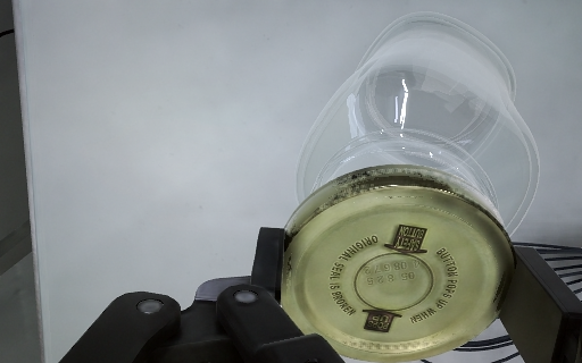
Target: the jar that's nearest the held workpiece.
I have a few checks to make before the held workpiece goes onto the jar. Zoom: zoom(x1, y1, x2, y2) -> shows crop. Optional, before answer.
zoom(210, 13, 560, 363)
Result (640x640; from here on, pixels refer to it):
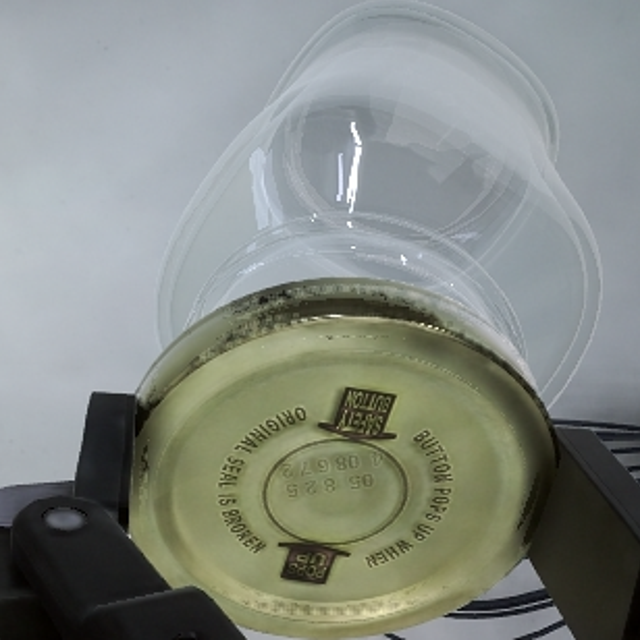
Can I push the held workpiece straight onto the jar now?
Not yet. Swing the held workpiece's tail end 14.2° left and 6.6° toward the camera, pivoting on its leading end. Then slide it straight on.
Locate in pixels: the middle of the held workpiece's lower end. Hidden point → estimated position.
(329, 450)
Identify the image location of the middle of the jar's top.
(340, 409)
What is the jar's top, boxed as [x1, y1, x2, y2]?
[169, 246, 523, 552]
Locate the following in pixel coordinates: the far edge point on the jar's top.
(309, 547)
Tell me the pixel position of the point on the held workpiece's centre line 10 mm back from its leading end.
(336, 494)
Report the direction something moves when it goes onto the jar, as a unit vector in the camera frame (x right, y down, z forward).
[0.27, -0.41, 0.87]
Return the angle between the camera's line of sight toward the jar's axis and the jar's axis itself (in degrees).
30.2°
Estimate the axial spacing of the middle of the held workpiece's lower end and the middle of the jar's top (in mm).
13 mm
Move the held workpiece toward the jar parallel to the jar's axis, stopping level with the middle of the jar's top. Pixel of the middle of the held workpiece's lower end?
(338, 409)
